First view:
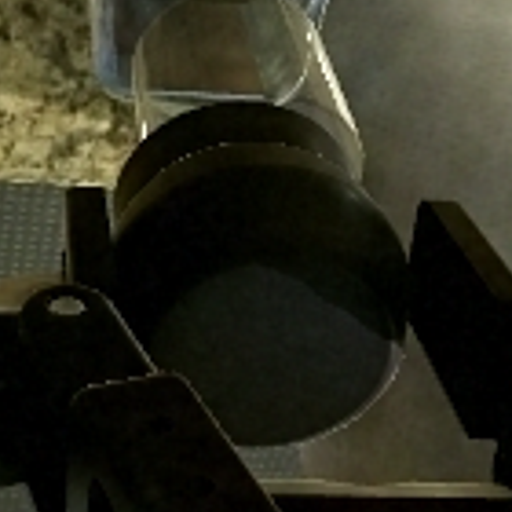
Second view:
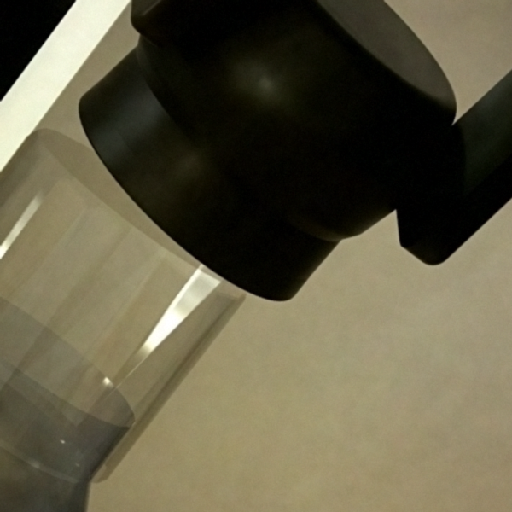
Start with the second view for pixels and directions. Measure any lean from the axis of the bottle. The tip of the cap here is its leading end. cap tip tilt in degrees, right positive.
-6
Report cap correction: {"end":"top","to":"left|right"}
{"end":"top","to":"left"}
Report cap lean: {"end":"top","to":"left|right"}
{"end":"top","to":"right"}
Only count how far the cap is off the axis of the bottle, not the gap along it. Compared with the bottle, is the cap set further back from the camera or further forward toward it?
Further back
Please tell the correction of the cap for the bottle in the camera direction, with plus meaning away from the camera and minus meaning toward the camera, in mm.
-2.8 mm
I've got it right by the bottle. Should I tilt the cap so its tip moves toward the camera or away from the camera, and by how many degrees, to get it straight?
Tip toward the camera, 8°
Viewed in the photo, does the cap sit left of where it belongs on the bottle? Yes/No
No
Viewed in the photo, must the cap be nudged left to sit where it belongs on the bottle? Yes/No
Yes
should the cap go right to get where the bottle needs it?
no
